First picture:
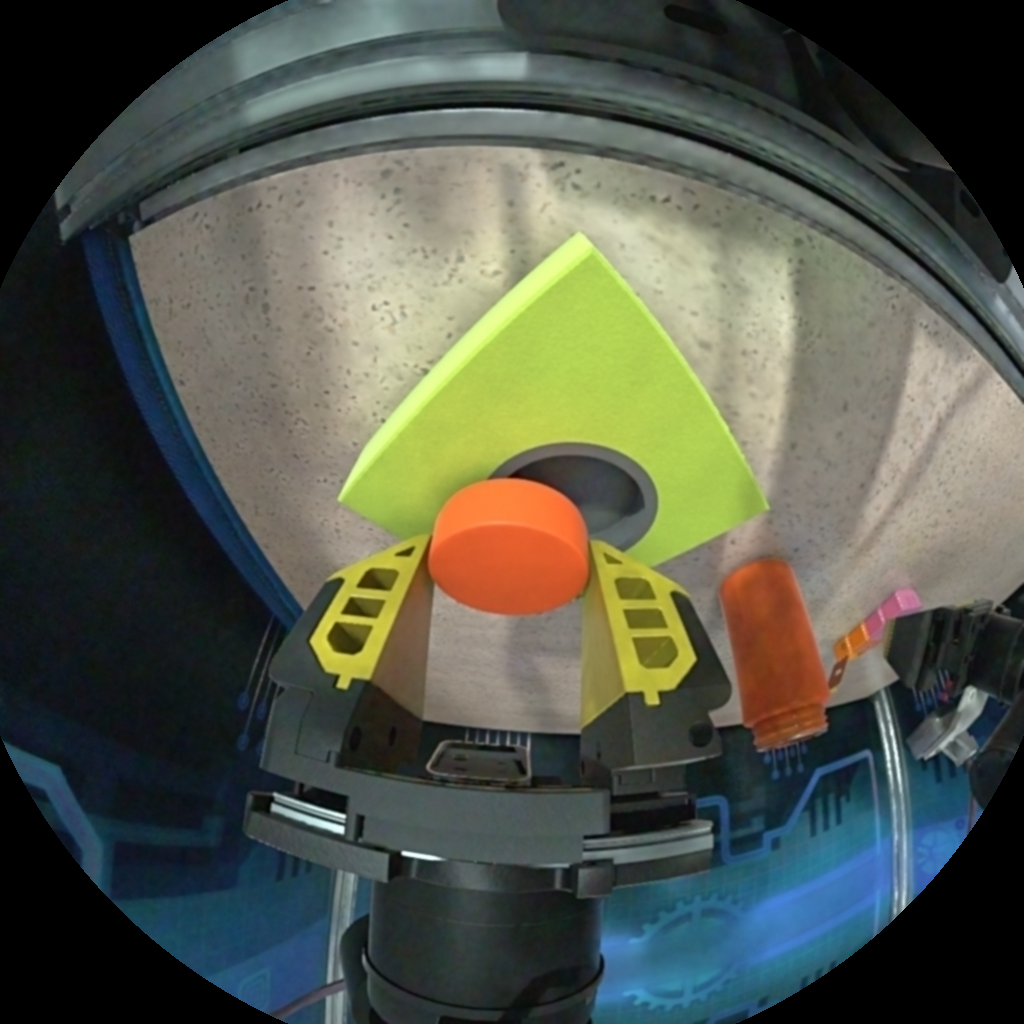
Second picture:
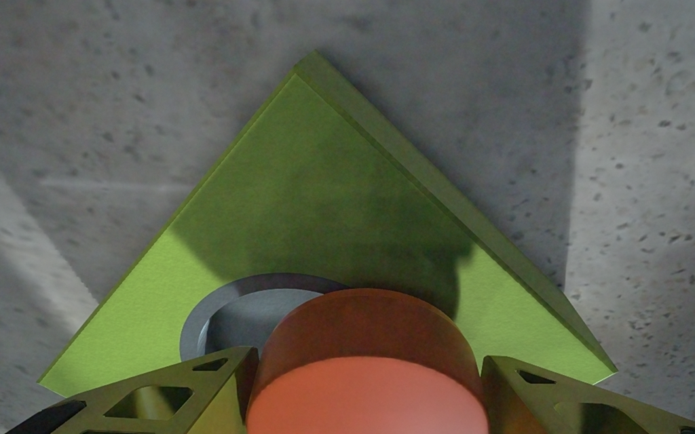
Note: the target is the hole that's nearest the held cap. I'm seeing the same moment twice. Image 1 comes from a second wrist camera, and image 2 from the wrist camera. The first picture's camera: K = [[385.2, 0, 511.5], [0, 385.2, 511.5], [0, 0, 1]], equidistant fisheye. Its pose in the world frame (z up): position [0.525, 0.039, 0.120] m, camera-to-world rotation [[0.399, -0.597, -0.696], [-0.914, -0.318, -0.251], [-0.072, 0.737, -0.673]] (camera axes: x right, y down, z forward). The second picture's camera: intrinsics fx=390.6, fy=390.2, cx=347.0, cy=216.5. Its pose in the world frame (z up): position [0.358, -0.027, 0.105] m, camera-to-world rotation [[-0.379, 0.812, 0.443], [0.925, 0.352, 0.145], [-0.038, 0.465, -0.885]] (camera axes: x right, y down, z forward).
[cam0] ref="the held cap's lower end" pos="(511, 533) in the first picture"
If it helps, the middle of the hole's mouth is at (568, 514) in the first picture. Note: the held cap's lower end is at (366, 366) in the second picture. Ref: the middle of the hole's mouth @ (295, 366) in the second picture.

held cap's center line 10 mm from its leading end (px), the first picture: (509, 556)
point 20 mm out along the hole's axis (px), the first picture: (570, 563)
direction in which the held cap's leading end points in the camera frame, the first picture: [0.06, -0.72, 0.69]
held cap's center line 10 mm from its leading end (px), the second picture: (366, 403)
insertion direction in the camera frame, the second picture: [0.04, -0.46, 0.88]
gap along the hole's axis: 4.8 mm
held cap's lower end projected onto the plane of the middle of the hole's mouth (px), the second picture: (366, 352)
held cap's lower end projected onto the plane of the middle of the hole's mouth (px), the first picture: (512, 522)
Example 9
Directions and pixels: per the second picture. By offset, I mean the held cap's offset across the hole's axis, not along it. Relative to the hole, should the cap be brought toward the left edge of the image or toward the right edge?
It should be brought toward the left edge.
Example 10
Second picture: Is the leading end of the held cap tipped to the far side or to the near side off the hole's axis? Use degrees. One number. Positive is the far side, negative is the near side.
-1
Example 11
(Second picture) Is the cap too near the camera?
Yes
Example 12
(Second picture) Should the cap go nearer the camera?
No
